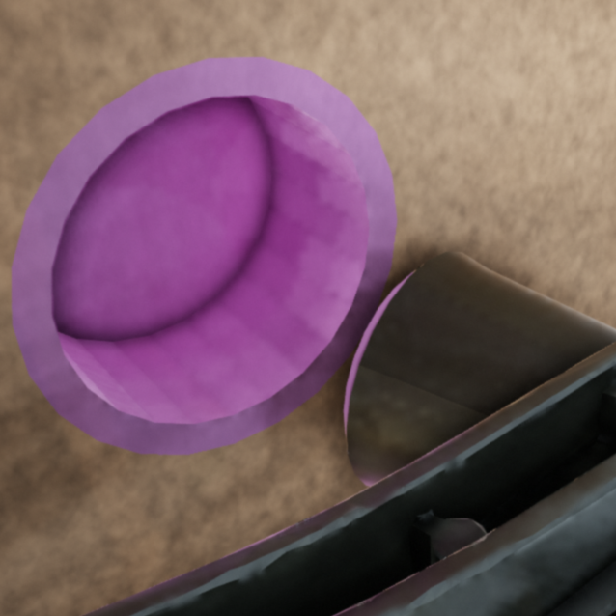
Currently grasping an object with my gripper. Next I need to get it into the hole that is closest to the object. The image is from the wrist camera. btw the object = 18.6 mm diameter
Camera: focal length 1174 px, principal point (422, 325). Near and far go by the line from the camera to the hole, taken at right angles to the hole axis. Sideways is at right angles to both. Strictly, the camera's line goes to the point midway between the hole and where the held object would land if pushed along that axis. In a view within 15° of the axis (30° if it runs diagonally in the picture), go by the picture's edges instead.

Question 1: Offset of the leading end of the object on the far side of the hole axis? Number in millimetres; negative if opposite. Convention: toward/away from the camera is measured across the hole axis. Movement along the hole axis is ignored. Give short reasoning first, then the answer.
Leading end at (397, 361), hole at (223, 267)
Gap along the axis ≈ 3.9 mm
Pushed straight in, it lands at (368, 340)
Its miss has a component of 159.2 px further from the camera
Scale that way ≈ 10.52 px/mm
Offset = 159.2 / 10.52 = 15.1 mm
Answer: 15.1
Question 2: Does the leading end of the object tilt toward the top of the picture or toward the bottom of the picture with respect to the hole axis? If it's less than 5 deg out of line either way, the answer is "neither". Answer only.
down
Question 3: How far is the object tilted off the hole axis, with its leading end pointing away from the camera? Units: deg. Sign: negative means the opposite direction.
-17
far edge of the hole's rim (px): (328, 344)
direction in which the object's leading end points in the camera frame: [-0.84, -0.32, 0.44]
